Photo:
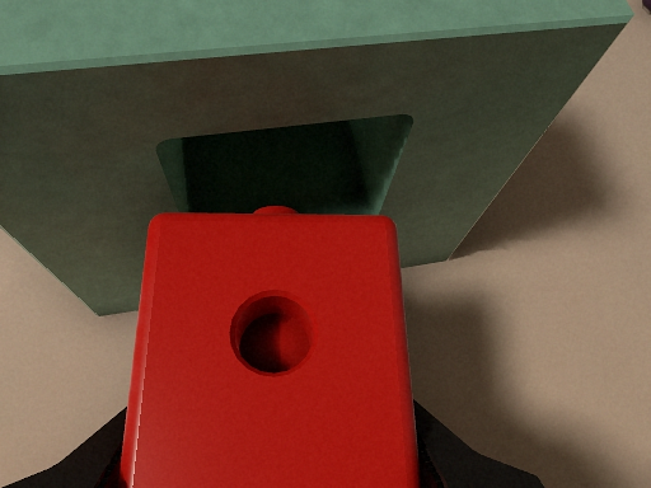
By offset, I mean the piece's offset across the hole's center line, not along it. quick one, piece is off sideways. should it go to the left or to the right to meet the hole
to the right
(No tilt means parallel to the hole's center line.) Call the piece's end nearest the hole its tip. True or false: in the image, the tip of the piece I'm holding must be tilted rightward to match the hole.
False
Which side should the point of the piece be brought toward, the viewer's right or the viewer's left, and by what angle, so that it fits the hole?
The viewer's left, 9.3°
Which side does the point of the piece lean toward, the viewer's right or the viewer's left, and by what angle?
The viewer's right, 9.3°
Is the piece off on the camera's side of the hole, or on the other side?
the other side
